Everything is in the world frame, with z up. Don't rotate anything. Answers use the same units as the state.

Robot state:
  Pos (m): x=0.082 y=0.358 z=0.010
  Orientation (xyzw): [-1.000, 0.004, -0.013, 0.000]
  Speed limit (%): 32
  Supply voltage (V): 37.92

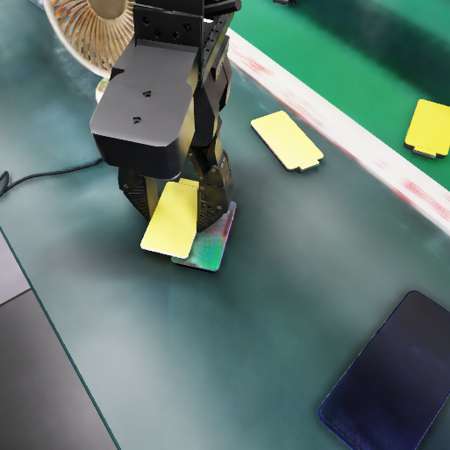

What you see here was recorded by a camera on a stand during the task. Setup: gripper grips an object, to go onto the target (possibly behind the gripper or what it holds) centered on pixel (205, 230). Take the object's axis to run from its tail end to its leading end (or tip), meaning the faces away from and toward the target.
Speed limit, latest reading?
32%
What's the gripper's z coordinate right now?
0.010
